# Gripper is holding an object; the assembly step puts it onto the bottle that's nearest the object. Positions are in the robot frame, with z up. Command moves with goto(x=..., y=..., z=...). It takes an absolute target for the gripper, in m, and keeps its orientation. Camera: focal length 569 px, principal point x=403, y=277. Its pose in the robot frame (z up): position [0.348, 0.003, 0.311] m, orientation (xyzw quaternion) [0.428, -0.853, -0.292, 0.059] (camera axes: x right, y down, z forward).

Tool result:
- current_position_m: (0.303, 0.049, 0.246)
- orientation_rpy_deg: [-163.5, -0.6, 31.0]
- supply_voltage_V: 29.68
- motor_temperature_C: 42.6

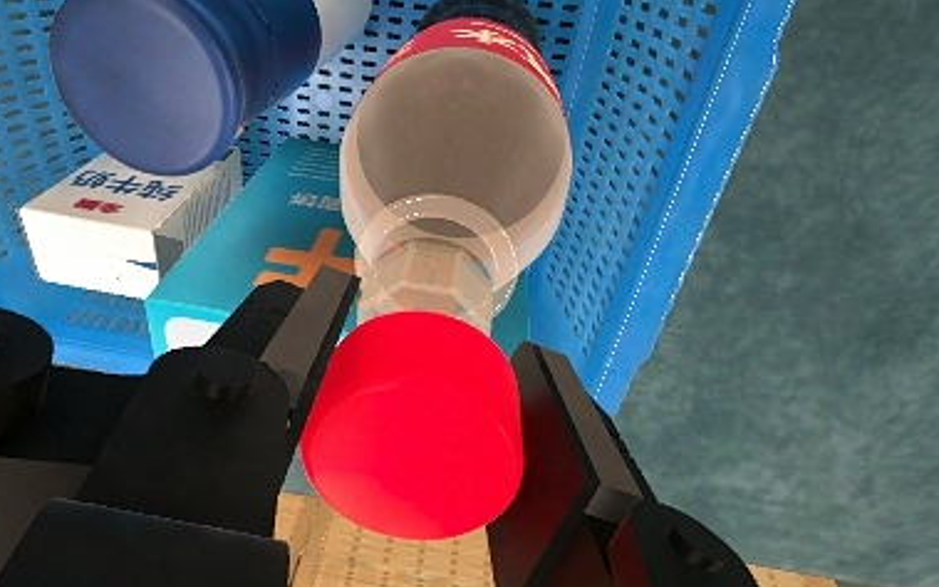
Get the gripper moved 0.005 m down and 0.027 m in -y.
goto(x=0.303, y=0.022, z=0.241)
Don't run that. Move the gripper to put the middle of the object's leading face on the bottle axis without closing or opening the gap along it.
goto(x=0.304, y=0.050, z=0.246)
